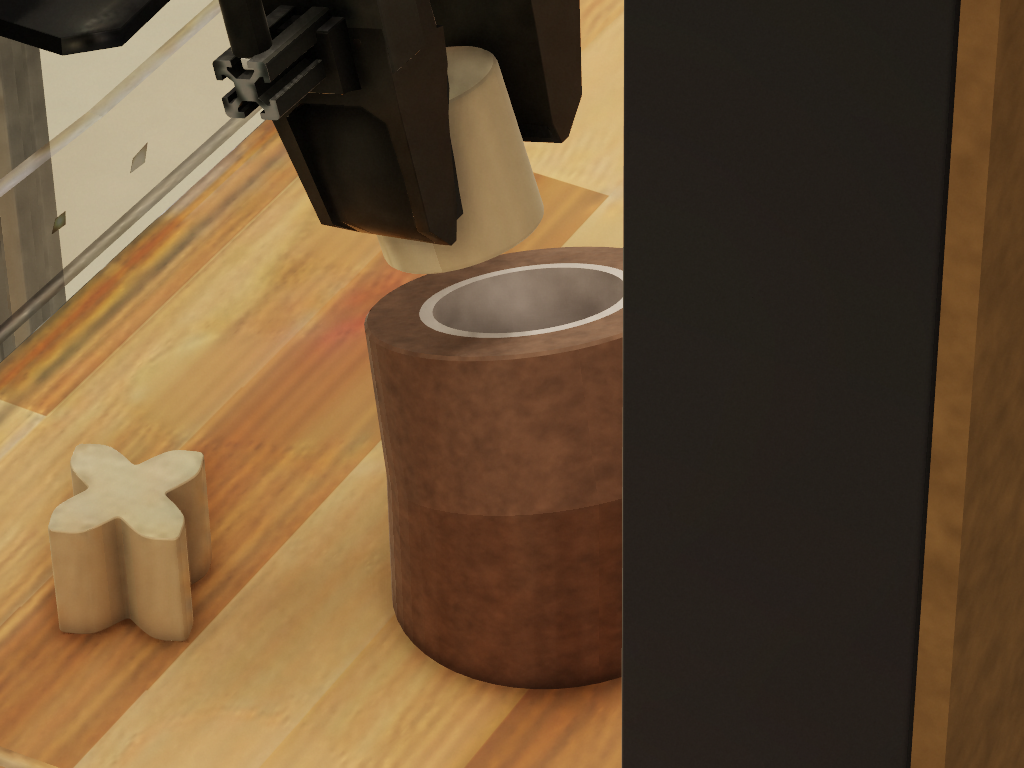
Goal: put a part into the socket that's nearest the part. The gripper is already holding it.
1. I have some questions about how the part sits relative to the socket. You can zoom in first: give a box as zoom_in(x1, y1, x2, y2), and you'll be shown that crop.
zoom_in(210, 0, 810, 600)
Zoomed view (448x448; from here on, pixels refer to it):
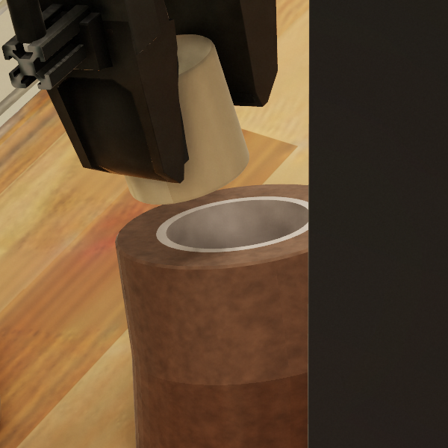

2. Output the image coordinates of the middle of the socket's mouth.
(238, 223)

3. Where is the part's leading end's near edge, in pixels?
(194, 200)

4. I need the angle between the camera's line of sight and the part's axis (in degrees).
67 degrees

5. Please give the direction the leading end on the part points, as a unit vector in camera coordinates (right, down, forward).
[0.28, 0.86, 0.42]

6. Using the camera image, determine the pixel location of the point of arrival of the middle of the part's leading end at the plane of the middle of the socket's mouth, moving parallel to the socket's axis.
(199, 241)

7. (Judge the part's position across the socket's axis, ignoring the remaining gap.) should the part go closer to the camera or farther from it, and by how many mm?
farther from the camera, 9 mm

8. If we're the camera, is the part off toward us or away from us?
toward us

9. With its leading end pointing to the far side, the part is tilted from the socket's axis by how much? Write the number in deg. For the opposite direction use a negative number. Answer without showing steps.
6

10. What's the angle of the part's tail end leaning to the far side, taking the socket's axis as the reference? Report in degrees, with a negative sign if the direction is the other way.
-6

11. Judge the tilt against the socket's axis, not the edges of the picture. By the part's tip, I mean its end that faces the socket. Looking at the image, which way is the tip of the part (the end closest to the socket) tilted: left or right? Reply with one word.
right

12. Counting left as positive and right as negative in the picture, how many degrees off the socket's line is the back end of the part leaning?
9°

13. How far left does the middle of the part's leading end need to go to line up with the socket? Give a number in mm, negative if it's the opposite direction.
-10
